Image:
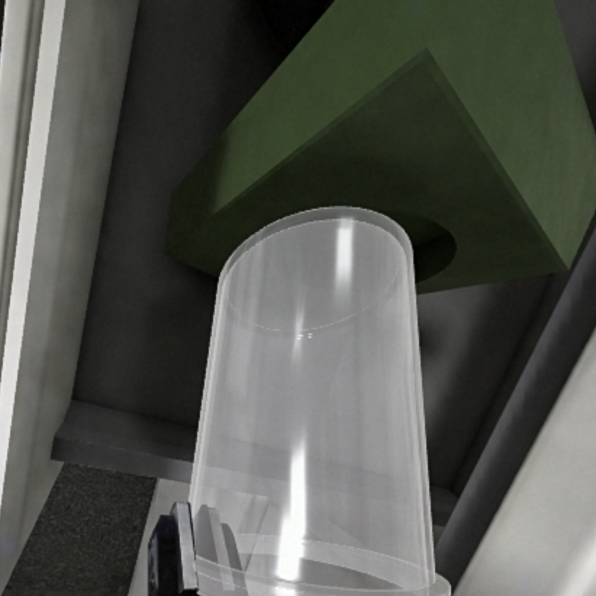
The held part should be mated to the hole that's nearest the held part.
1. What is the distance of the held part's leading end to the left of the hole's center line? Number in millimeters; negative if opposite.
18.1

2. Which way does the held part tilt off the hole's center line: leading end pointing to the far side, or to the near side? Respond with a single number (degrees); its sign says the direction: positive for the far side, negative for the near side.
16.6

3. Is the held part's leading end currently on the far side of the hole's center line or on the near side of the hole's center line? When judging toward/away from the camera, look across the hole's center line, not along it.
Near side

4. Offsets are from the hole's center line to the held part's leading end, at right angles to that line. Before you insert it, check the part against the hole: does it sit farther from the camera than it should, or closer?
Closer

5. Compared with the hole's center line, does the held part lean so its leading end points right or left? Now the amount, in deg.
Left, 11.5°

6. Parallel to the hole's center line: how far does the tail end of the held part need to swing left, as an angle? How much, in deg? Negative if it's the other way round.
11.5
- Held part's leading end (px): (304, 287)
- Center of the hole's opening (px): (351, 261)
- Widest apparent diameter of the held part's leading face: 199 px
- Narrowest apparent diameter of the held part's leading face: 122 px
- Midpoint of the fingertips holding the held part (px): (187, 517)
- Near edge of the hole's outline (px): (372, 209)
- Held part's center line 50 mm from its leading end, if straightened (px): (277, 397)
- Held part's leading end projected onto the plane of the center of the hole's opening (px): (320, 226)
